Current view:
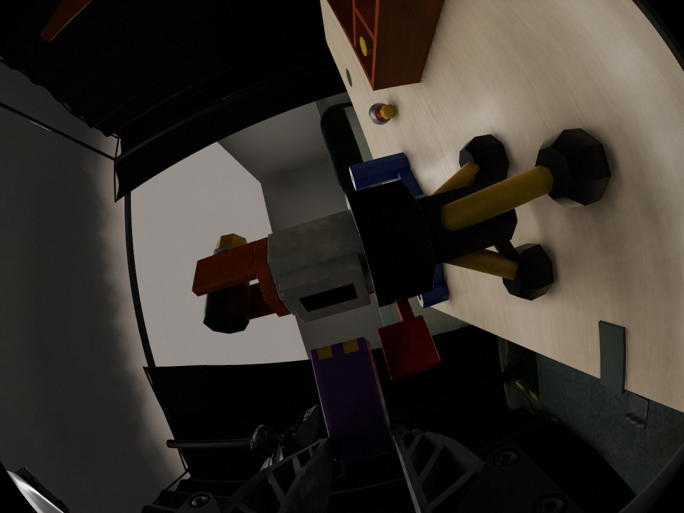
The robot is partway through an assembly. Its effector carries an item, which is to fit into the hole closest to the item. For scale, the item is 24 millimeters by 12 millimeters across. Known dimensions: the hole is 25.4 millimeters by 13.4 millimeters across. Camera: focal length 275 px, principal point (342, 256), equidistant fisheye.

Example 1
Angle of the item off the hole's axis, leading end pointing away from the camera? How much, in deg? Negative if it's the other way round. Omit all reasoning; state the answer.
-15
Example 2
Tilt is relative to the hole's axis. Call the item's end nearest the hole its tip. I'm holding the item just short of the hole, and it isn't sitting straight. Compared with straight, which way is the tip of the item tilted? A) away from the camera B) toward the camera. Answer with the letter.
B
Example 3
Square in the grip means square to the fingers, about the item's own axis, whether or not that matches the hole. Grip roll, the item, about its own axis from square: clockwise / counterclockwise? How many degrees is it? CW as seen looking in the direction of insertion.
Counterclockwise, 5 degrees
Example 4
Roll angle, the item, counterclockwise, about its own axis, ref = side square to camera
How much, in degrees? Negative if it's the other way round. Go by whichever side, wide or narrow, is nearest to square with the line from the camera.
13
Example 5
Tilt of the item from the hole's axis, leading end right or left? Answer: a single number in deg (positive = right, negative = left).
-1
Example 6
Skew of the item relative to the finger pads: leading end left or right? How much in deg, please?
0 degrees
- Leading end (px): (339, 344)
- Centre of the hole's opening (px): (329, 298)
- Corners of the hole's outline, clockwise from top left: (298, 298), (353, 282), (358, 298), (307, 312)
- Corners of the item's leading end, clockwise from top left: (308, 350), (364, 335), (369, 338), (317, 351)
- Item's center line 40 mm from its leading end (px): (361, 435)
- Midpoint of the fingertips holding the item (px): (362, 434)
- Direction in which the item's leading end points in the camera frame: [-0.22, -0.88, 0.43]
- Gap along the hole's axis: 23 mm
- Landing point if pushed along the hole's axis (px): (330, 300)
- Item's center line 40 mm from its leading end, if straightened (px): (360, 437)
